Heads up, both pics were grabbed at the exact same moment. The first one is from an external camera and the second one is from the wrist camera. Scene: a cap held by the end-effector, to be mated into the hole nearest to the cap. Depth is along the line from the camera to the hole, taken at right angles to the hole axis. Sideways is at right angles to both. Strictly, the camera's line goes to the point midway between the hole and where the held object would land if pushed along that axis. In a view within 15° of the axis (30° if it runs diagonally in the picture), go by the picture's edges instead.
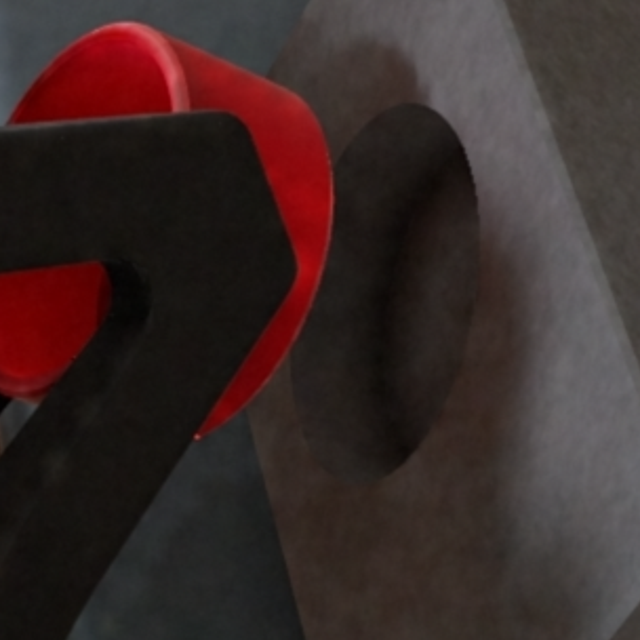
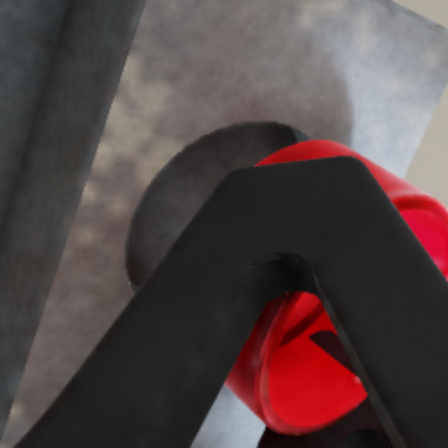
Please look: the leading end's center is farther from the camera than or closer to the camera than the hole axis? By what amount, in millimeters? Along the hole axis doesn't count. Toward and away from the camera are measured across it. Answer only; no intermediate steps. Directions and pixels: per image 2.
4.4 mm closer
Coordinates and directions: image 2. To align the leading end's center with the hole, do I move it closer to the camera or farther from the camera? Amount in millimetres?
4.4 mm farther
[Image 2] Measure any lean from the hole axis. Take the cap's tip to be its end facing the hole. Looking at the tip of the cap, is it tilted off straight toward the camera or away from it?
Toward
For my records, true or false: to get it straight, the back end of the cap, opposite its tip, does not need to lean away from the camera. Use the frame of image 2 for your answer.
True
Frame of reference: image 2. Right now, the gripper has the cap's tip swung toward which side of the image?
Left
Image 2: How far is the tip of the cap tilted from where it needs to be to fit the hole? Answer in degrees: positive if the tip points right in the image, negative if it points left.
-6°
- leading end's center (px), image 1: [220, 265]
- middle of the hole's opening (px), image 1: [379, 293]
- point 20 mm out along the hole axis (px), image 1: [159, 254]
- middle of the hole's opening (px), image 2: [237, 231]
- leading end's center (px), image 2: [274, 253]
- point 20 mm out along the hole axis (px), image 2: [317, 312]
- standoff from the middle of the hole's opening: 12.4 mm
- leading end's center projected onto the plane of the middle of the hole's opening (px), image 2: [226, 206]
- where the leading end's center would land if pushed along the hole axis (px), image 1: [354, 289]
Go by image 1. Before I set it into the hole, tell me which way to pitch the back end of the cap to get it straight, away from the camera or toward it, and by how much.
Away from the camera by 8°
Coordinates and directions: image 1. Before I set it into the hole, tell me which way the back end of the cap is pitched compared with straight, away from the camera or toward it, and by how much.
Toward the camera by 8°
